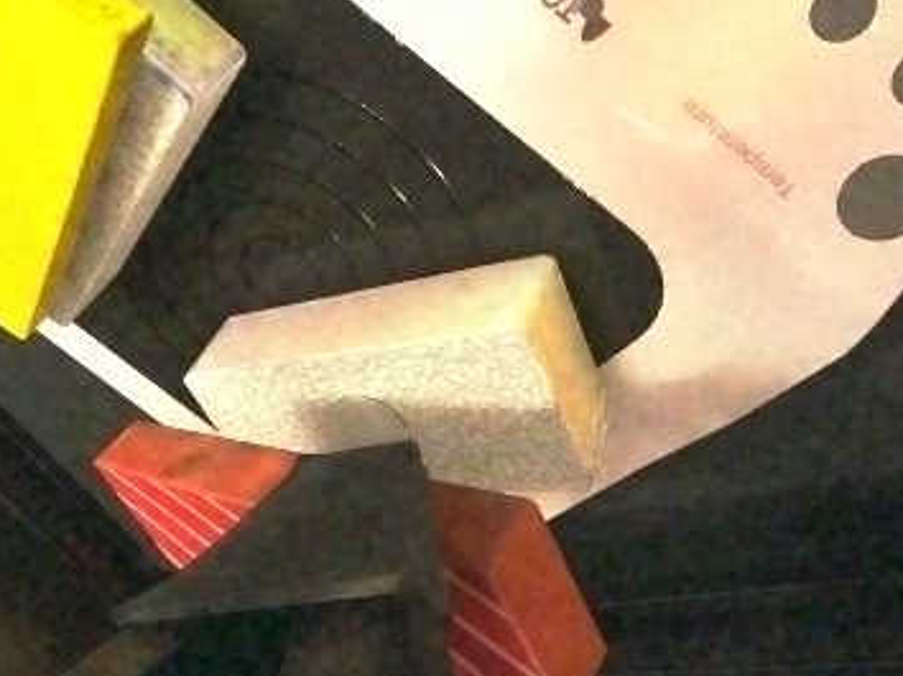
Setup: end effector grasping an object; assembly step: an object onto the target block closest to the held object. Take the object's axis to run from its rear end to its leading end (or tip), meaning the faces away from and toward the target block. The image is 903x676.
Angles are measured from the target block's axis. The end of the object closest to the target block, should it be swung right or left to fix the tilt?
It should be swung left.

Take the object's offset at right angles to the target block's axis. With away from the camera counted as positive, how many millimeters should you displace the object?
25 mm

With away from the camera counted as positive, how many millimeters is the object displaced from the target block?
-25 mm

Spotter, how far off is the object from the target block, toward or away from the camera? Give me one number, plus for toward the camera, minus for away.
+25 mm

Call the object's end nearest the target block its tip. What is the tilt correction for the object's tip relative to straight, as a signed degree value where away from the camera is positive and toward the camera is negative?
+10.3°

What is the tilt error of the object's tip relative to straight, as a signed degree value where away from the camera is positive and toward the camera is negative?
-10.3°
